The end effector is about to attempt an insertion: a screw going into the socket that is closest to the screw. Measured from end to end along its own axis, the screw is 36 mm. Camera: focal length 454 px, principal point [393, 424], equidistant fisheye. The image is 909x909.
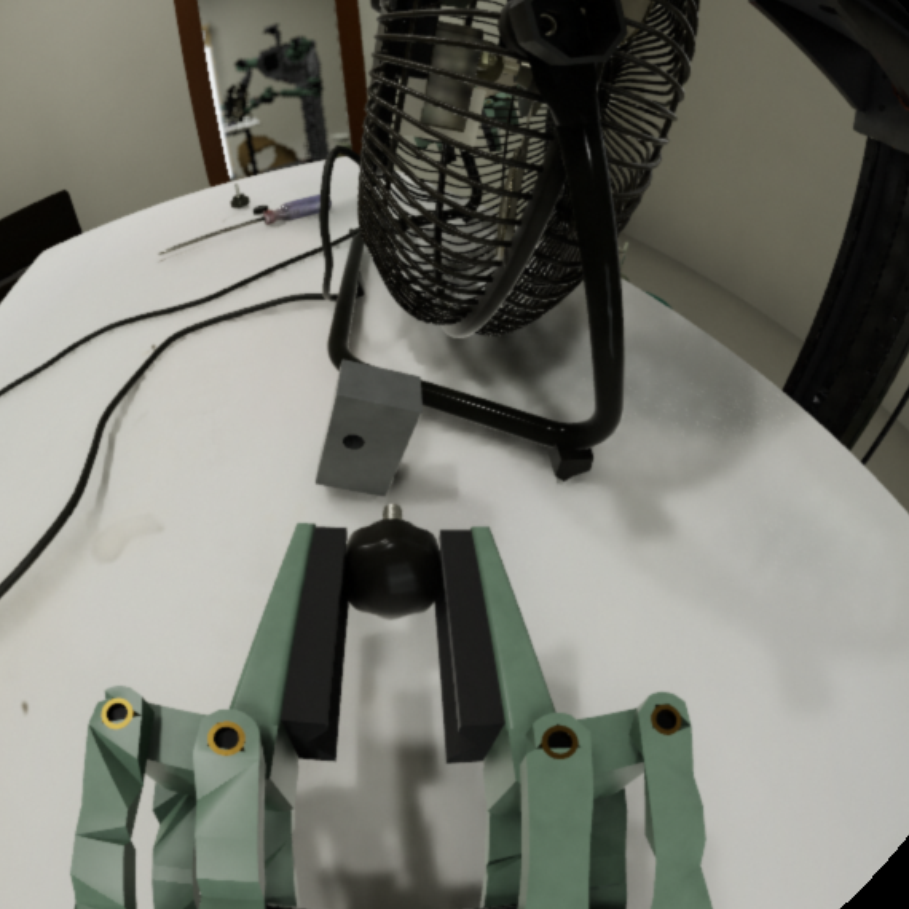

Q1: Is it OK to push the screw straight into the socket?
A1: No. Tilt the screw's back end 22 degrees away from the viewer, pivoting on its leading end. Shift the screw 13.8 mm to the left and 3.4 mm away from the viewer. Then guide it straight in.
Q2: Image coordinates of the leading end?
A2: [392, 511]
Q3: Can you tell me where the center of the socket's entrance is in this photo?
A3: [353, 442]
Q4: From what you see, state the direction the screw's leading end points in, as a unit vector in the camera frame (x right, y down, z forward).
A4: [0.00, -0.37, 0.93]
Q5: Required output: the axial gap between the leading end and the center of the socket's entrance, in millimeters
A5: 31.3 mm
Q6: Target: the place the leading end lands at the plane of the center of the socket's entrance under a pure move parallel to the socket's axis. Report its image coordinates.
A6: [393, 437]
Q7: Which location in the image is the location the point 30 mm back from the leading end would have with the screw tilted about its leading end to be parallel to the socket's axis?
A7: [391, 603]
